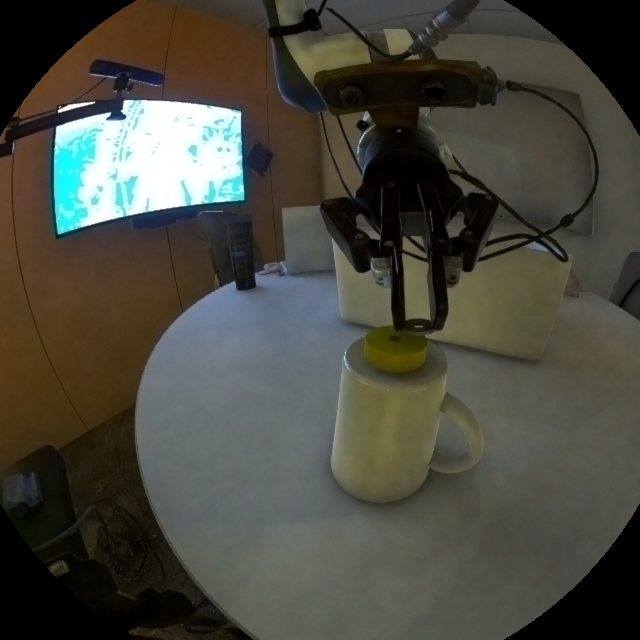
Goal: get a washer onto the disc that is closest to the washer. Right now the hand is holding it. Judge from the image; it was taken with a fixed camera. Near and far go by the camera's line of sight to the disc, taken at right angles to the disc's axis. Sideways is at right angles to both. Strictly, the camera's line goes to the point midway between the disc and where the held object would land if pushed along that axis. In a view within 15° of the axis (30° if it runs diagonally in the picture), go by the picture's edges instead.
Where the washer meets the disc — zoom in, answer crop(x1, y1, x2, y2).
crop(290, 240, 500, 450)
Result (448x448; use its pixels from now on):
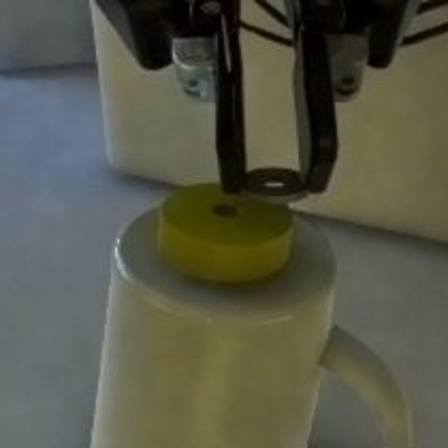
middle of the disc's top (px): (227, 209)
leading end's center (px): (274, 188)
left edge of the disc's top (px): (160, 202)
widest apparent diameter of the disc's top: 135 px
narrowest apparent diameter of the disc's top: 63 px
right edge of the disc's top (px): (294, 216)
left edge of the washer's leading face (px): (237, 187)
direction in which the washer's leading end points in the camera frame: [0.12, 0.93, 0.35]

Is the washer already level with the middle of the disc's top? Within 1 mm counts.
no
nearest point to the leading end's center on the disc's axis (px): (229, 181)
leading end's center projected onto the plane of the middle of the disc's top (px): (270, 217)

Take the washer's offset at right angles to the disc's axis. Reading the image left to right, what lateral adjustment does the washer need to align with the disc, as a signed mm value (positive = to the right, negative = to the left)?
-12 mm

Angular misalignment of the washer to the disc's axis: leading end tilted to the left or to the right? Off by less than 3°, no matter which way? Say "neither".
right
